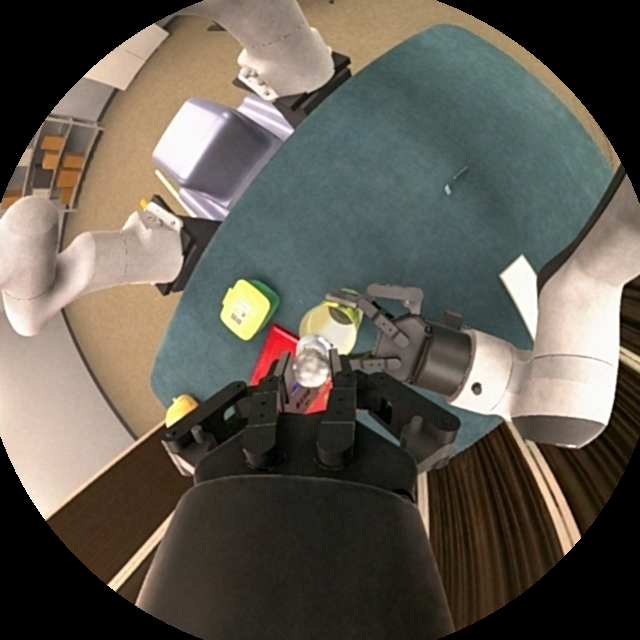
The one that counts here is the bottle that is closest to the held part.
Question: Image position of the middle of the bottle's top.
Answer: x=310, y=357

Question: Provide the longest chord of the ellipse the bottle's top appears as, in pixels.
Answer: 30 px

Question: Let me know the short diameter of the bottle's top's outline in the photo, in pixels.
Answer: 26 px

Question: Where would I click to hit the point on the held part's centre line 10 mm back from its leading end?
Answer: x=311, y=370

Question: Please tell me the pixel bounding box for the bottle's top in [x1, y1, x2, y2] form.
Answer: [296, 343, 325, 370]

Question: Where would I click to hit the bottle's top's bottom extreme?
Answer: x=310, y=370

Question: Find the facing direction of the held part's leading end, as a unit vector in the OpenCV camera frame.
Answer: [0.00, -0.20, 0.98]

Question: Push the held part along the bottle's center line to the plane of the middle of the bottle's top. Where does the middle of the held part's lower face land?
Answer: x=316, y=358

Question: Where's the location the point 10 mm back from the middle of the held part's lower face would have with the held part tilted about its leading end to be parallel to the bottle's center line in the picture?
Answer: x=307, y=371

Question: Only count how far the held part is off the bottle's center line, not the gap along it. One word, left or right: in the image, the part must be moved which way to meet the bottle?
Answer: left

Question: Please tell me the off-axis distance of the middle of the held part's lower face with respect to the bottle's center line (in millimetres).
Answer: 5.0 mm
